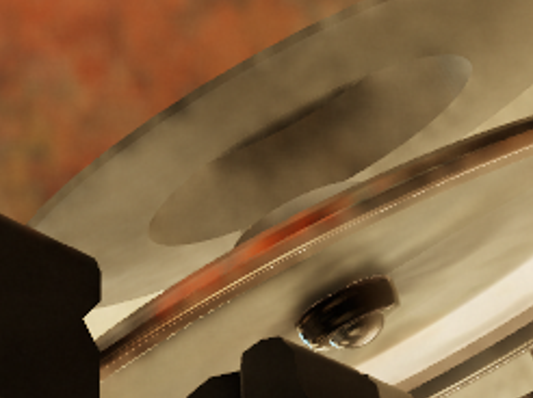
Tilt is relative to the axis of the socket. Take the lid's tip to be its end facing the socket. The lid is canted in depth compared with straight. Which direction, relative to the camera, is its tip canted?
Away from the camera
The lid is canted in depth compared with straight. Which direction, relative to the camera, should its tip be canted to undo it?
Toward the camera
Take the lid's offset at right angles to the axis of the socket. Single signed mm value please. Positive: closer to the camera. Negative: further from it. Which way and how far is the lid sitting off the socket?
2
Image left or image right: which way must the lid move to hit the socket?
Image right
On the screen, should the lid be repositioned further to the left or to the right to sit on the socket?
It should be repositioned further to the right.
